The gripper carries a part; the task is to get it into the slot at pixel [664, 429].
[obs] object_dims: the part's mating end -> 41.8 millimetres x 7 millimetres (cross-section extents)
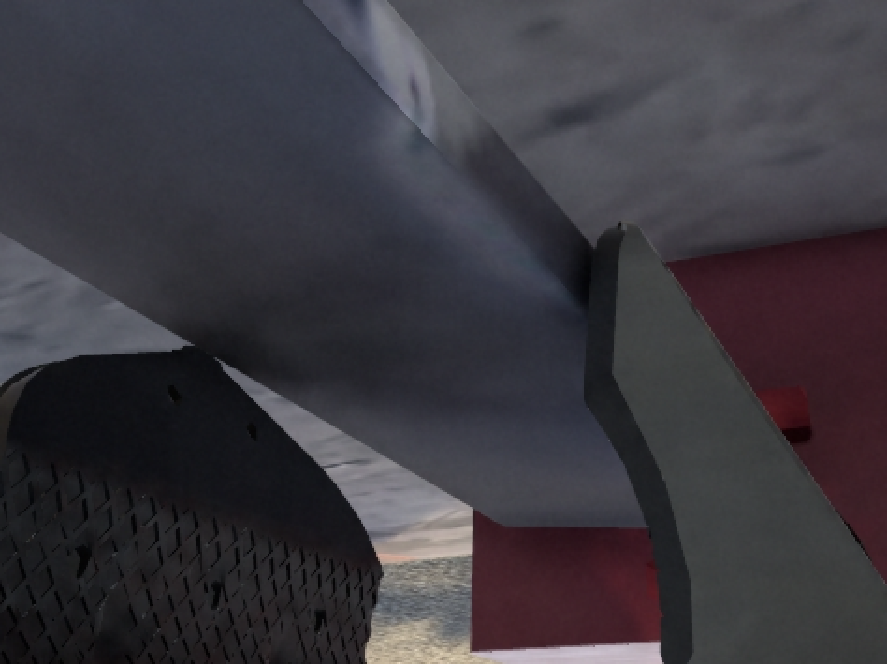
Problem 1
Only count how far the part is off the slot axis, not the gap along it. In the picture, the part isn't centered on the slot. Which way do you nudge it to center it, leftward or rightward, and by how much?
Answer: Rightward, 3 mm
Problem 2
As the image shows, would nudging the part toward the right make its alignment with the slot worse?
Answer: No
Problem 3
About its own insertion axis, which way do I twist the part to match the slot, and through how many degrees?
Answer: Counterclockwise, through 4.9 degrees.
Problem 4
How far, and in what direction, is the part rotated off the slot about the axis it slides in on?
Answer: 4.9 degrees clockwise
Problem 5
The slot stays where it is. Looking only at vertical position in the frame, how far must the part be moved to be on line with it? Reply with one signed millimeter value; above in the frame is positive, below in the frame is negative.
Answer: +12 mm
